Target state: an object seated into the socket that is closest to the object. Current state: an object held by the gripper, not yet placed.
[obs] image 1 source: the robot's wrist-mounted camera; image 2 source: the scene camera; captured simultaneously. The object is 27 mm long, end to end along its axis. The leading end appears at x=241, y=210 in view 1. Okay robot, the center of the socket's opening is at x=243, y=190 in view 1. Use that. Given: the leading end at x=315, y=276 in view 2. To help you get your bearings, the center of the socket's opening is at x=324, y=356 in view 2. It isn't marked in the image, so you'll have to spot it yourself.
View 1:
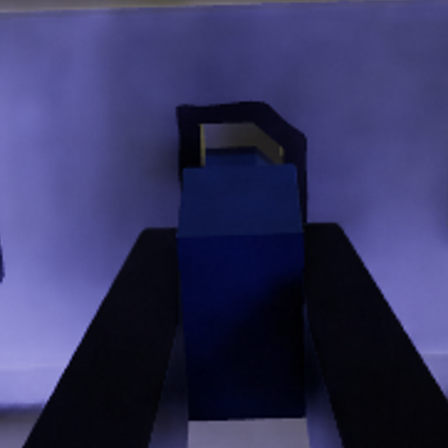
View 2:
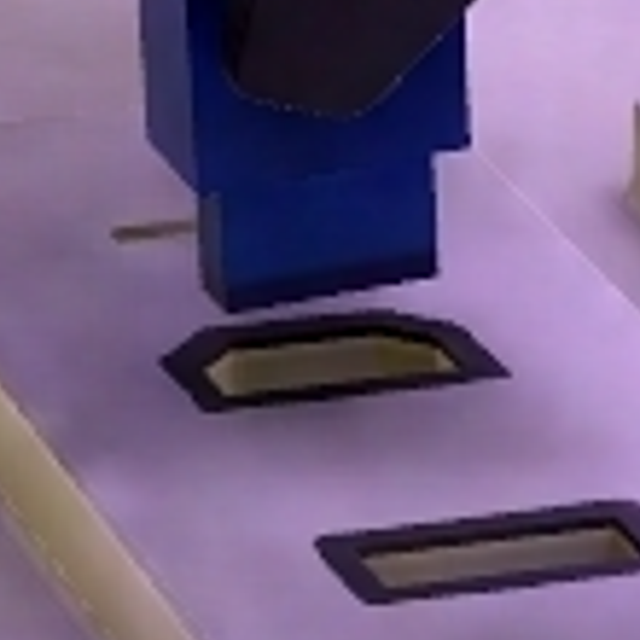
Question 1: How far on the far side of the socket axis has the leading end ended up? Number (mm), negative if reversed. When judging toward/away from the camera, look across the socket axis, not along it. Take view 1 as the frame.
-0.8

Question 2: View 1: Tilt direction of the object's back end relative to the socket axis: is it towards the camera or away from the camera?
towards

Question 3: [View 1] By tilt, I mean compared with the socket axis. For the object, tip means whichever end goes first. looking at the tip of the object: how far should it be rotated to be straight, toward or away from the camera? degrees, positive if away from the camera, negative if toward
-4°
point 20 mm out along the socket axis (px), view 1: x=244, y=279
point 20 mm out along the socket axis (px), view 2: x=328, y=100
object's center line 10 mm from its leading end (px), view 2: x=308, y=149
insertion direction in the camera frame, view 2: [0.02, 0.93, 0.37]
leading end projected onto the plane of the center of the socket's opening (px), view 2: x=314, y=359
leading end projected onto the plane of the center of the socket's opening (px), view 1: x=241, y=184
